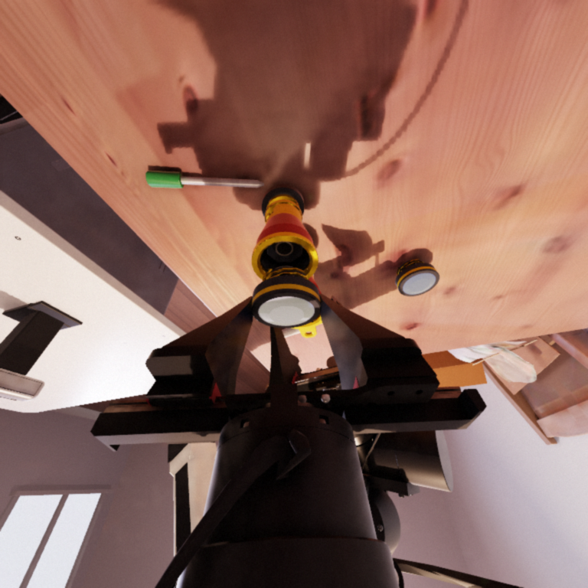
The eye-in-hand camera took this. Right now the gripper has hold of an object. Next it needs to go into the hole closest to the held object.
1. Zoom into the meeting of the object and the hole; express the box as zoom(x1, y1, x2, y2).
zoom(200, 210, 330, 340)
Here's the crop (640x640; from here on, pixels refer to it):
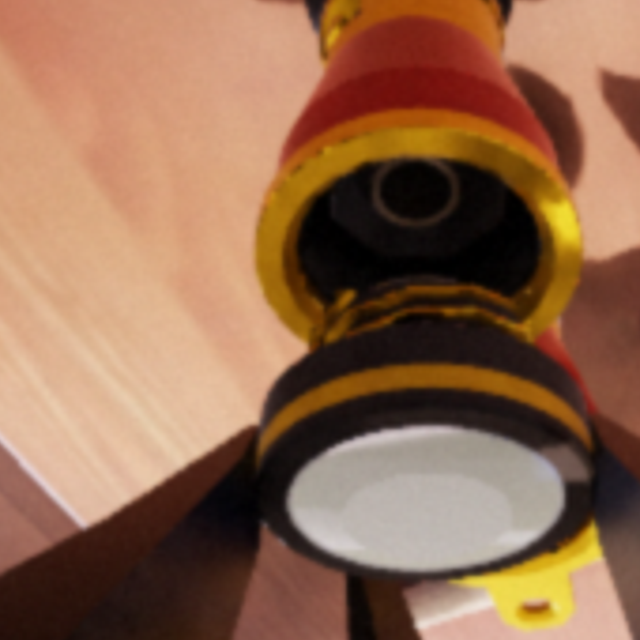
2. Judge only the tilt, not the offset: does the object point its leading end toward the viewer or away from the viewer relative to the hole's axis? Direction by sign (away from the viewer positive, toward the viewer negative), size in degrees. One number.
-5
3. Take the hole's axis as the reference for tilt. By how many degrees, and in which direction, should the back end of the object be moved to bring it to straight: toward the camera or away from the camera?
5°, toward the camera
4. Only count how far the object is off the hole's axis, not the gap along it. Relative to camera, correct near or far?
Near
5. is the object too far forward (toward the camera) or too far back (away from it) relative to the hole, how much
too far back, 11.5 mm
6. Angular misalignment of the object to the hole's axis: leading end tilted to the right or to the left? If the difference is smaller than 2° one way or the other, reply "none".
none
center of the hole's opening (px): (419, 266)
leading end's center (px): (422, 329)
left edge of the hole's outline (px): (285, 270)
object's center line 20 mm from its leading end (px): (424, 425)
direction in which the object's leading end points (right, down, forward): [-0.04, -0.81, 0.58]
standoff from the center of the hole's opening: 3.2 mm
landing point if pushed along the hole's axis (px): (421, 316)
